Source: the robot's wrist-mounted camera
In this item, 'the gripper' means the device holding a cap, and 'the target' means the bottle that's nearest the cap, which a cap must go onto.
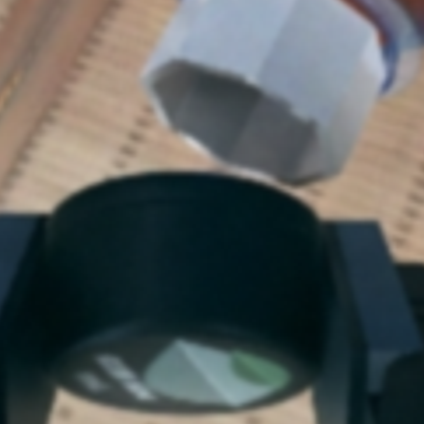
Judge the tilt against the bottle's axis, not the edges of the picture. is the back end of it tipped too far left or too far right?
right

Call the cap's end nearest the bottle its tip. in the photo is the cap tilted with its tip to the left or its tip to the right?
left

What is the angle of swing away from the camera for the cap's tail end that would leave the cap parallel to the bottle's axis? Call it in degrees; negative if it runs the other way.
+7

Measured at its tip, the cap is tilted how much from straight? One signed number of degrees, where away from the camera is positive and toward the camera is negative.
+7°

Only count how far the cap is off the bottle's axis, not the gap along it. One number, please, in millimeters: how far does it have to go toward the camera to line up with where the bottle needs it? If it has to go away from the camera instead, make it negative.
+2.2 mm
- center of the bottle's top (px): (239, 127)
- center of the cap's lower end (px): (185, 230)
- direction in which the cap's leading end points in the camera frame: [0.01, -0.88, 0.47]
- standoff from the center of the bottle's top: 13.3 mm
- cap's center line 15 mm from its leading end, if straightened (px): (125, 348)
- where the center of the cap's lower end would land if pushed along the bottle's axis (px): (234, 133)
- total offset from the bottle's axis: 2.2 mm
